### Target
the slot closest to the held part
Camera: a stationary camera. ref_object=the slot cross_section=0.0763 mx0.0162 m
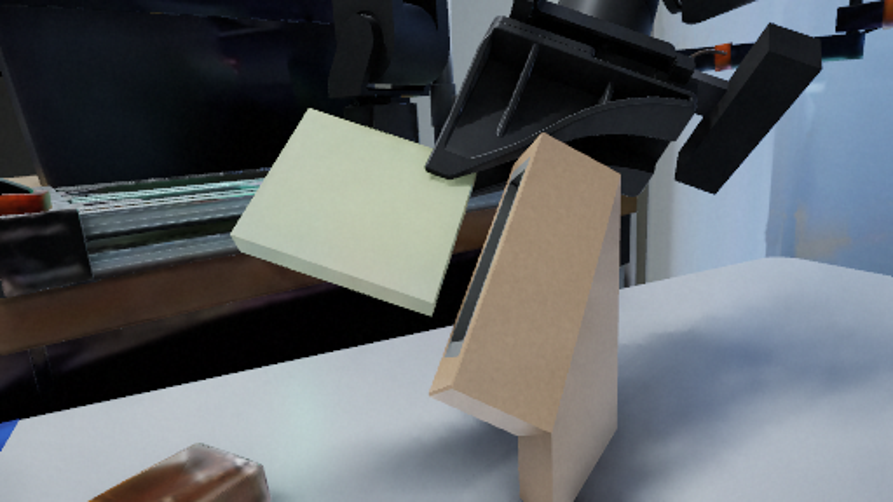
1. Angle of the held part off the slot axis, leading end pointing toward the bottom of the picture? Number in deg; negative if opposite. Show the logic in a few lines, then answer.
Leading end at [456, 235]
50 mm back along its center line: [339, 202]
If it were straight, that would be at [343, 179]
The difference has a component of 23.0 px toward the bottom of the picture
At about 2.49 px/mm, that's 23.0 / 2.49 = 9.2 mm
Its back end leans asin(9.2 / 50) = 11° that way, so its leading end points toward the top of the picture
Final answer: -11

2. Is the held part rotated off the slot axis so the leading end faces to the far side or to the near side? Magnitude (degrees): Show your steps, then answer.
If it were straight, the held part would be seen about 81° from end-on
It's seen about 93° from end-on
Its back end leans 93 - 81 = 12° to the far side, so its leading end points to the near side
Final answer: near side, 12°

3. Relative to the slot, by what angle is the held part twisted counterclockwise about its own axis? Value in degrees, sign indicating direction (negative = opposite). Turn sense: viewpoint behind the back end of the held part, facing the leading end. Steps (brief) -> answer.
Across its leading end, its midline runs from [431, 313] to [477, 170]
Matched to the slot, that would run from [430, 319] to [479, 161]
So it's rolled about 10° counterclockwise
Final answer: 10
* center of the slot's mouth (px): [489, 252]
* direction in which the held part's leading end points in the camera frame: [0.96, 0.27, -0.06]
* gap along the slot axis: 11.2 mm
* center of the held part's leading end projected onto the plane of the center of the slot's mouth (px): [481, 247]
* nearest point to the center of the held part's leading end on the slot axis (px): [463, 239]
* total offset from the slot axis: 18.0 mm
